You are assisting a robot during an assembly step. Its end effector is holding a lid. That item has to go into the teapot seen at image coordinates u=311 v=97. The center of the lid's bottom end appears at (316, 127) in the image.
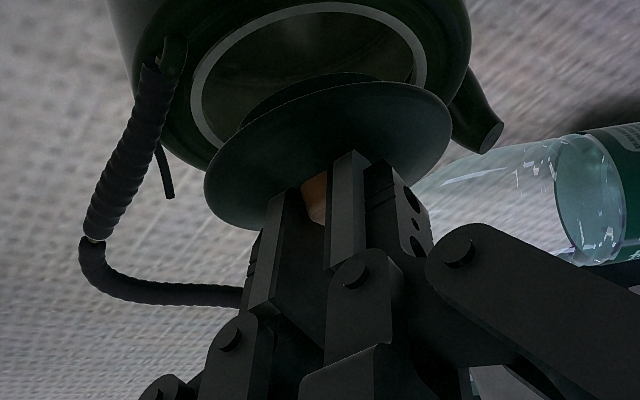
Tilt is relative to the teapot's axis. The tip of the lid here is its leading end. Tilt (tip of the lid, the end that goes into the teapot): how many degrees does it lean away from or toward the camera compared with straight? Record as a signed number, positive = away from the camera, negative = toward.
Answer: -5.9°
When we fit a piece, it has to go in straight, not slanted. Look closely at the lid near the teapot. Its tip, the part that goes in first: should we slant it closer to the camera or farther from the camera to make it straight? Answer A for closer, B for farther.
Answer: B
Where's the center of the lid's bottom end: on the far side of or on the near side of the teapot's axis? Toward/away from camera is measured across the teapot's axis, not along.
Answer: Far side
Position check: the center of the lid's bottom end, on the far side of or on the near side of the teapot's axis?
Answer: Far side
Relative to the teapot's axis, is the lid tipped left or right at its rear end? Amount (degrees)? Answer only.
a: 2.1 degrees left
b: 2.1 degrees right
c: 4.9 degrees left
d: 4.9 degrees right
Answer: d
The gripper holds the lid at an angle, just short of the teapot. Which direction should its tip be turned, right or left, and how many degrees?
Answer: Right, 4.9 degrees
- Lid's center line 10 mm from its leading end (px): (328, 160)
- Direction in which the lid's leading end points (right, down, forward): [-0.28, -0.86, 0.42]
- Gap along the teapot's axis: 6.3 mm
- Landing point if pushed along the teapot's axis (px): (312, 107)
